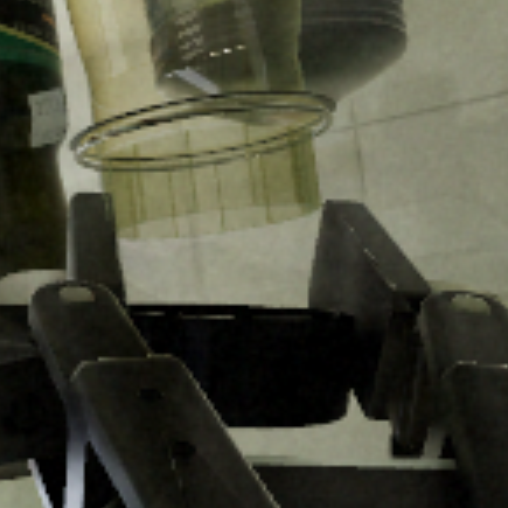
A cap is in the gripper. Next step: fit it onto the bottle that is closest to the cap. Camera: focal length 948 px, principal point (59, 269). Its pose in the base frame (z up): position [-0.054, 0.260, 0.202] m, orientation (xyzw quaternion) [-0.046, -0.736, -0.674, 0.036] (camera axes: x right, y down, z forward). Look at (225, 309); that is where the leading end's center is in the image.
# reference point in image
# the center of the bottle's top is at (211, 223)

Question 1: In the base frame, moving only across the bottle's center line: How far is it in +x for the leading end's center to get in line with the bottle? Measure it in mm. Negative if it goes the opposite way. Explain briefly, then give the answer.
Move right ≈ -0.3 mm, along [-0.99, -0.16, 0.00]
Move away from the camera ≈ -0.1 mm, along [-0.16, 0.99, 0.00]
x: -0.3 × -0.99 + -0.1 × -0.16 = 0.3 mm
Answer: 0.3
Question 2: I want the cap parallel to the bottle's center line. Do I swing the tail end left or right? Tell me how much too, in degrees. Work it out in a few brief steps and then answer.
Leading end at (225, 309)
10 mm back along its center line: (223, 370)
If it were straight, that would be at (233, 370)
The difference has a component of 10.1 px left
At about 6.25 px/mm, that's 10.1 / 6.25 = 1.6 mm
Its tail end leans asin(1.6 / 10) = 9° that way, so its leading end points right
Answer: Right, 9°
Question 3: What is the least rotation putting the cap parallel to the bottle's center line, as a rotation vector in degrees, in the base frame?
[6, -8, 0]
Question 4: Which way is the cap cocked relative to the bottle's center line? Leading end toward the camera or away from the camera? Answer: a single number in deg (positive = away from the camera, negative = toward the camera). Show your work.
If it were straight, the cap would be seen about 89° from end-on
It's seen about 93° from end-on
Its tail end leans 93 - 89 = 4° away from the camera, so its leading end points toward the camera
Answer: -4
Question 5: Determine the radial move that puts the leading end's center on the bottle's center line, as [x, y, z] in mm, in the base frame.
[0.3, -0.1, 0.0]
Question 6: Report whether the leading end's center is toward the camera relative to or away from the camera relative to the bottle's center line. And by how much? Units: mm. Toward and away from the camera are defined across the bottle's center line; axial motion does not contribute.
Unclear from this view: probably between 10.0 mm toward and 11.0 mm away. A closer look or another angle would help.
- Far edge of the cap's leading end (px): (225, 303)
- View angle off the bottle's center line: 83°
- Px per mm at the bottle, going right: 6.2
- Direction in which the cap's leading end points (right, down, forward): [0.03, -1.00, -0.02]
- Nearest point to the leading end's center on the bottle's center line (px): (223, 309)
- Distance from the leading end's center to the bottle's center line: 0.3 mm
